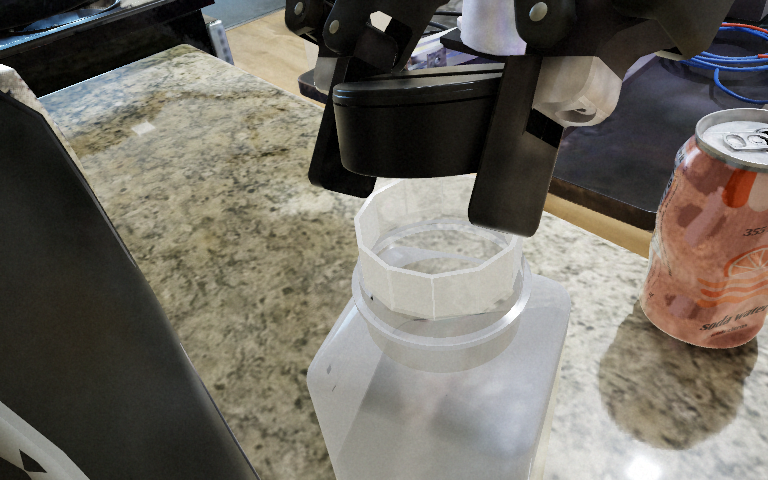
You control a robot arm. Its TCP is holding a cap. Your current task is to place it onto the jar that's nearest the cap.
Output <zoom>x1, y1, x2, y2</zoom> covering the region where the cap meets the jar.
<zoom>250, 0, 580, 330</zoom>
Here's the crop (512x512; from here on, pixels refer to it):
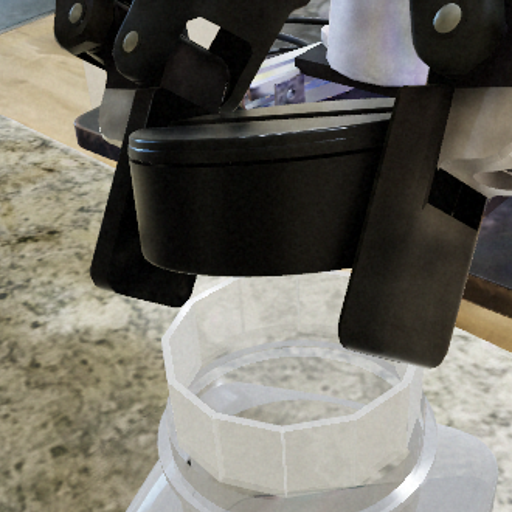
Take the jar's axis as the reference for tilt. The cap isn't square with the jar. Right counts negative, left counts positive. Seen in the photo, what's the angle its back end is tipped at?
2°
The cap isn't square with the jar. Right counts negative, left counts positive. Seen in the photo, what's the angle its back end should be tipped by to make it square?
-2°
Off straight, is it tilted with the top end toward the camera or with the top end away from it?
Top away
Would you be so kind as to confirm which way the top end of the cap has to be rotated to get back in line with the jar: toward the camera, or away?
Toward
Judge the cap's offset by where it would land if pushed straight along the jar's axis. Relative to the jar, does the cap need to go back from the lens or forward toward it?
Forward toward the lens, 8 mm.
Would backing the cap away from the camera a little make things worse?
Yes
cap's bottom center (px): [294, 237]
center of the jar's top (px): [290, 339]
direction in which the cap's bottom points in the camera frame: [0.10, 0.93, 0.35]
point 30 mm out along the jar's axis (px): [282, 190]
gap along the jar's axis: 16 mm
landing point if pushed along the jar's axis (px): [297, 313]
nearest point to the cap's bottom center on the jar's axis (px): [286, 263]
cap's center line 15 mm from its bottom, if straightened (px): [291, 159]
